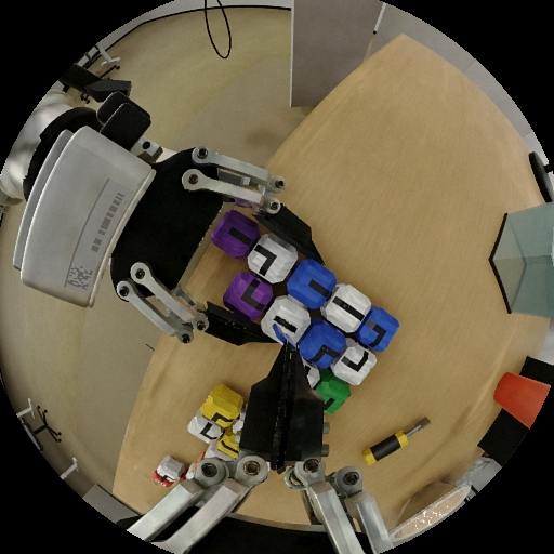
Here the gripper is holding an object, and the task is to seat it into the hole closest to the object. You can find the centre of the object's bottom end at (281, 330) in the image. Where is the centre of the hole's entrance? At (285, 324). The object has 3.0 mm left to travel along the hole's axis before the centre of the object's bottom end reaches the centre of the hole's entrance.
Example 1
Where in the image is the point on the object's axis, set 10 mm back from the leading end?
(283, 336)
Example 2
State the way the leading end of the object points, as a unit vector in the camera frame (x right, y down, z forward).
[-0.15, -0.08, 0.99]
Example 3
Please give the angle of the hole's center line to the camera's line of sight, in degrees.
14
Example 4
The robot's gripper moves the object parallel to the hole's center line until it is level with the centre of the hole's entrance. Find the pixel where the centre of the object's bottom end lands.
(281, 329)
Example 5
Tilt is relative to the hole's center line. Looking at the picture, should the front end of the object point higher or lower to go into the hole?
lower
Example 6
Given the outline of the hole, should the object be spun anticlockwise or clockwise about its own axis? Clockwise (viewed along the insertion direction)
anticlockwise
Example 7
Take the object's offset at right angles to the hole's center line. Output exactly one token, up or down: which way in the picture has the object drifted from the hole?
down
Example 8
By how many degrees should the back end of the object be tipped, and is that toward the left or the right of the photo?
10°, toward the left.
